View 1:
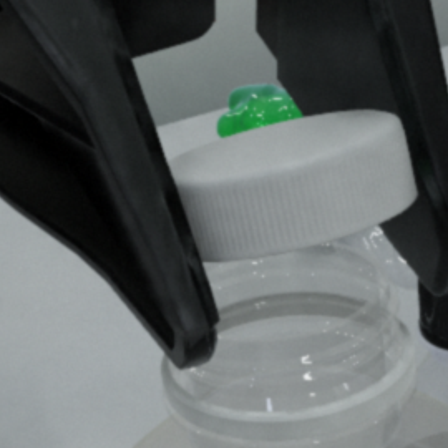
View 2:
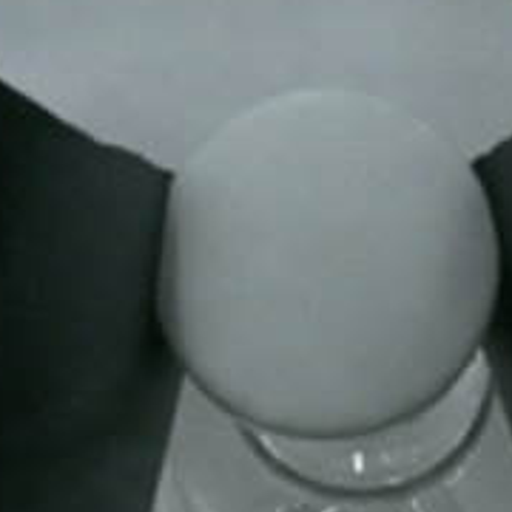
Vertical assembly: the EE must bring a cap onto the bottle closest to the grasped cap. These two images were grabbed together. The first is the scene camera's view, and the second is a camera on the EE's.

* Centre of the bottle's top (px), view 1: (275, 286)
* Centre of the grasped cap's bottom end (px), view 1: (288, 220)
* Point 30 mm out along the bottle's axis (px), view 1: (252, 109)
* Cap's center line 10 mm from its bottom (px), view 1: (274, 158)
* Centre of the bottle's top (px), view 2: (356, 304)
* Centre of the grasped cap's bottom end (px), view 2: (325, 268)
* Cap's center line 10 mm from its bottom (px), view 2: (324, 244)
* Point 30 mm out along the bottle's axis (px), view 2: (349, 179)
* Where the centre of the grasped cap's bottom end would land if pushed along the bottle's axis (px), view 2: (330, 305)
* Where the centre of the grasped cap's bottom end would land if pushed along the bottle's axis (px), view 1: (295, 280)
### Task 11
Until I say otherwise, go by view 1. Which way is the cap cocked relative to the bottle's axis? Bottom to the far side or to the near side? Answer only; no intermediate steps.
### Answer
Near side
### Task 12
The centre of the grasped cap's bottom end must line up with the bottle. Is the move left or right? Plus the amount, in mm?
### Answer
Left, 3.3 mm
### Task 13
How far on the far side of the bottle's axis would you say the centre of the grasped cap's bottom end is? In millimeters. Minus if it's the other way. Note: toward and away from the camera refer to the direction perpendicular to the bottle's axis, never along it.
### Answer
+1.2
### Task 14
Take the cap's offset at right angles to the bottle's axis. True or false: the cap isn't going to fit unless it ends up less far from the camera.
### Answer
True
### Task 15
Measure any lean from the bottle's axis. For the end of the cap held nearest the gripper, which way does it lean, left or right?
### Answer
left
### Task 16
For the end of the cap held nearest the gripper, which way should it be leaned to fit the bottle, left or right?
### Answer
right
